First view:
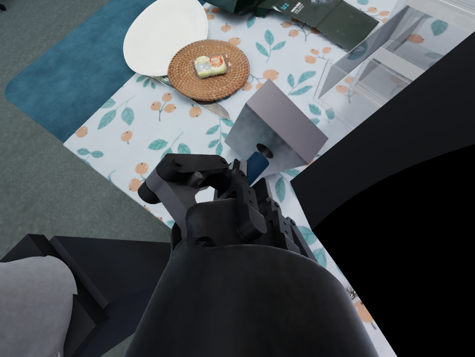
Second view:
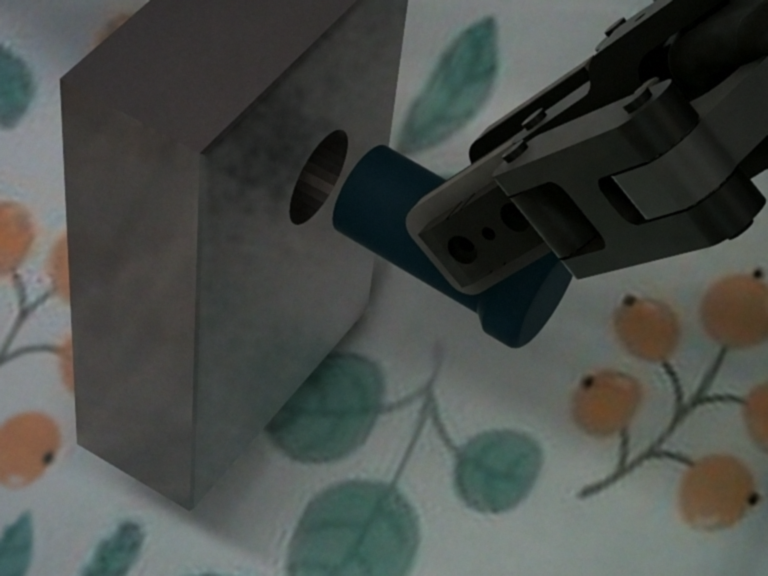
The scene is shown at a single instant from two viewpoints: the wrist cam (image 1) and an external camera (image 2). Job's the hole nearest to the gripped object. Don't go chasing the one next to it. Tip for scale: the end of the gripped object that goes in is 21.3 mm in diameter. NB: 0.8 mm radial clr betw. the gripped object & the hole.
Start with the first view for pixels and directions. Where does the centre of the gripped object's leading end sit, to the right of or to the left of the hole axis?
Right
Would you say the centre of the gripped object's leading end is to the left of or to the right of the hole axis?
Right
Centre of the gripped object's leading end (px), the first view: (261,158)
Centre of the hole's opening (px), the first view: (264,151)
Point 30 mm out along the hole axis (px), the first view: (247,171)
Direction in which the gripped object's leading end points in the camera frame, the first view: [0.67, -0.72, 0.20]
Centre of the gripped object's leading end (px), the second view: (360,187)
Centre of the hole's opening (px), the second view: (319,177)
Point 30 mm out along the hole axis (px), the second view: (436,238)
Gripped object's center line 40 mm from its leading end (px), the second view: (514,277)
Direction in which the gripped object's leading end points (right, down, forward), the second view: [-0.82, -0.49, 0.30]
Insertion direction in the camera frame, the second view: [-0.84, -0.45, 0.29]
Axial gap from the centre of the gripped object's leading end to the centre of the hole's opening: 9 mm
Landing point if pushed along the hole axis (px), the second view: (325,169)
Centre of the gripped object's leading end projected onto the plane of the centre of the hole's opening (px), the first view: (266,152)
